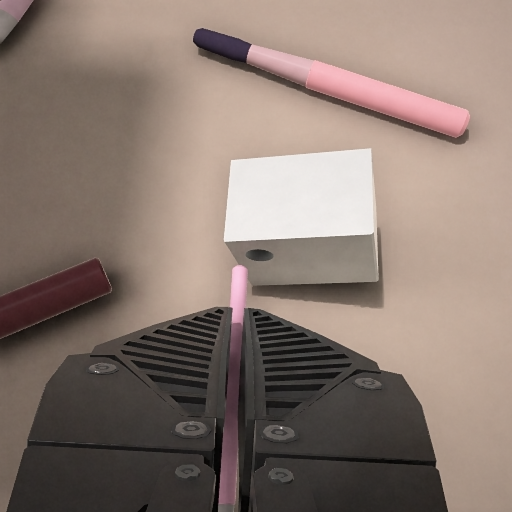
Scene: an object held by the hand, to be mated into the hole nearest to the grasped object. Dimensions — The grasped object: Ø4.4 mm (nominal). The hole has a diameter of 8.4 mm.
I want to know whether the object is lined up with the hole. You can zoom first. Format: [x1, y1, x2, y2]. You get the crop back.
[150, 200, 330, 380]
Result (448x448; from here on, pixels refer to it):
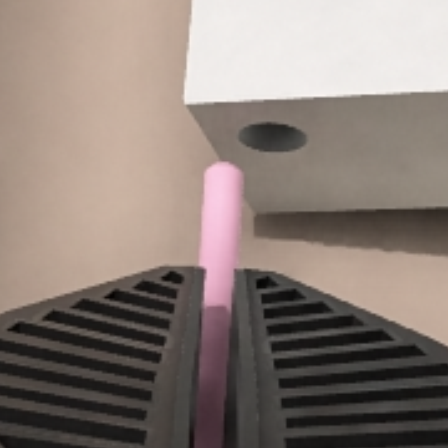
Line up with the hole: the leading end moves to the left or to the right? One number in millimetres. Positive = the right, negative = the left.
5.3
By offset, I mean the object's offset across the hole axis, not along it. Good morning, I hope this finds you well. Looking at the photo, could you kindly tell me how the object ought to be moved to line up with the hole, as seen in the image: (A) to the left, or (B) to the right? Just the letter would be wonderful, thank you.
B
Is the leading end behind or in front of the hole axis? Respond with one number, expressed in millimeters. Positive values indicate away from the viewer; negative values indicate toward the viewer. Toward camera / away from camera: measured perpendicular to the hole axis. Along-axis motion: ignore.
-2.4
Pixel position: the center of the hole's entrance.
(272, 137)
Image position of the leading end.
(224, 167)
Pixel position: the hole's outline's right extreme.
(307, 140)
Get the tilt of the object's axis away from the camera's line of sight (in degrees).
66°
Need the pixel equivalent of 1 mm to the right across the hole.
8.5
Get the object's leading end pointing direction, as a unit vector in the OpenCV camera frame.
[0.04, -0.91, 0.42]
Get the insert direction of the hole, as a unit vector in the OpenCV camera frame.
[0.06, -0.91, 0.41]
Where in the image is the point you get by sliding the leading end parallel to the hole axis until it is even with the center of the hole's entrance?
(227, 126)
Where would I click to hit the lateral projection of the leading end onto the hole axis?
(270, 178)
